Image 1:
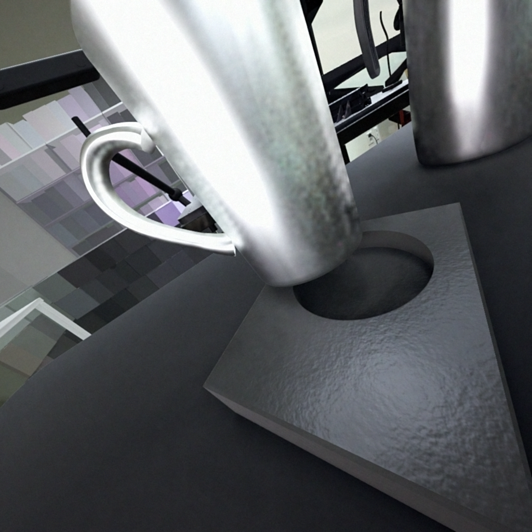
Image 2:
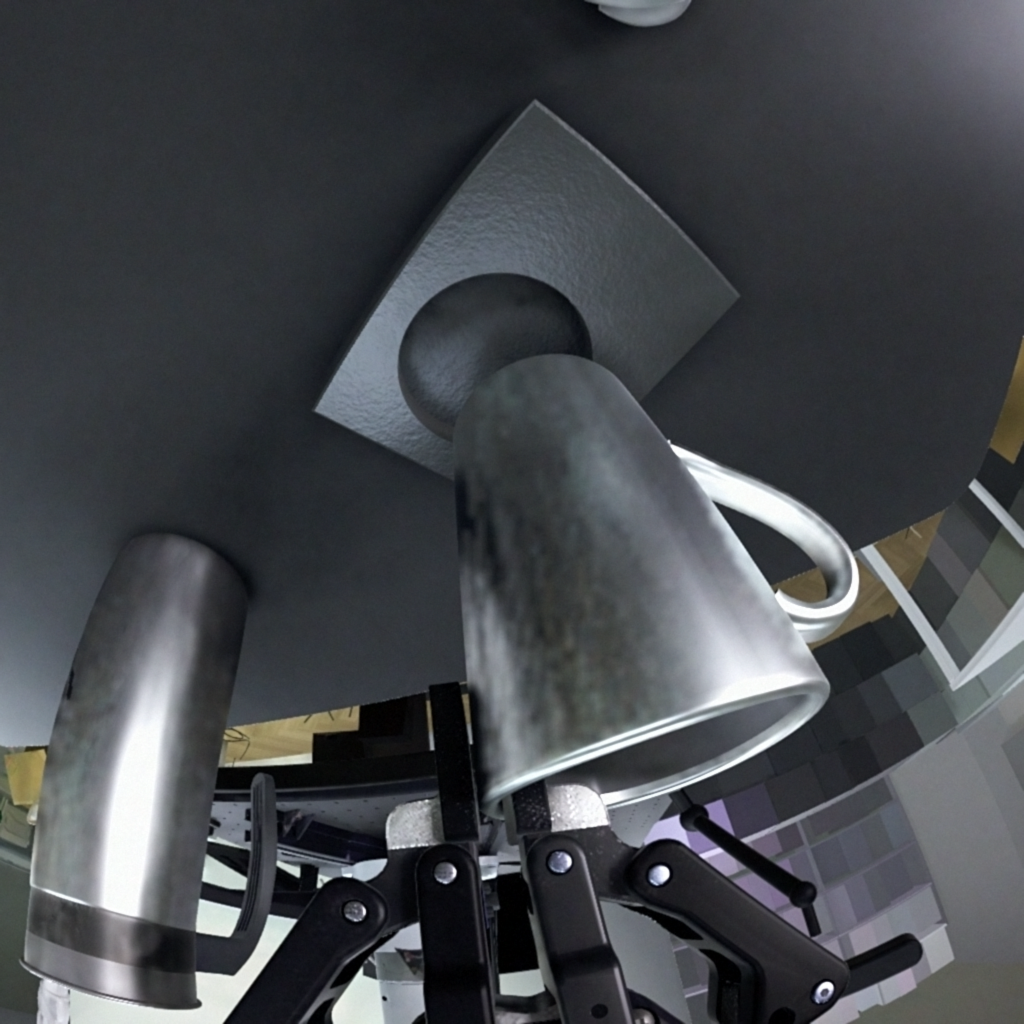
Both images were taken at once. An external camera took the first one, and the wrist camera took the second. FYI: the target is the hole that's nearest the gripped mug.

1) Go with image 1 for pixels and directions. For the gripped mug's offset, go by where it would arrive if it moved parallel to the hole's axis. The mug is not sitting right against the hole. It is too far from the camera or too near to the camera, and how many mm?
Too far from the camera, by 20.3 mm.

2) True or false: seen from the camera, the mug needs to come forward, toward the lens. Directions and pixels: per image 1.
True

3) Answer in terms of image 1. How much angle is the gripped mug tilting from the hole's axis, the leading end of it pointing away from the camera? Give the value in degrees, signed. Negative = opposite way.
-5

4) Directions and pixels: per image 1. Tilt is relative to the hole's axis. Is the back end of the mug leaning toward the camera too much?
No

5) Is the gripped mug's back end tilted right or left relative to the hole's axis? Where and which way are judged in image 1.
left

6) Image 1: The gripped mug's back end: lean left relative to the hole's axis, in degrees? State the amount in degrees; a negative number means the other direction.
2

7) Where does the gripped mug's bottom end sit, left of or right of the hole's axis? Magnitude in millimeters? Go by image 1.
20.2 mm left

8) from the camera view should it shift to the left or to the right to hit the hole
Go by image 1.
to the right
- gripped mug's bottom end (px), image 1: (307, 252)
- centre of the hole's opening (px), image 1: (352, 267)
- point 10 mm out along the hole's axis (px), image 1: (347, 253)
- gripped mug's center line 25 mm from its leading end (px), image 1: (290, 218)
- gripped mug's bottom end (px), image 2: (543, 431)
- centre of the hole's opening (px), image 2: (497, 368)
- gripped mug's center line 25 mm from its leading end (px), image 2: (560, 476)
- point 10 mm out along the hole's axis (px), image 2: (501, 380)
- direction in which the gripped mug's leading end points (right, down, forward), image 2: [-0.18, -0.72, 0.67]
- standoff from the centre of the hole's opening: 8.2 mm
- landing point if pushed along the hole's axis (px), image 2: (539, 420)
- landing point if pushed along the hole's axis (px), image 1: (312, 261)
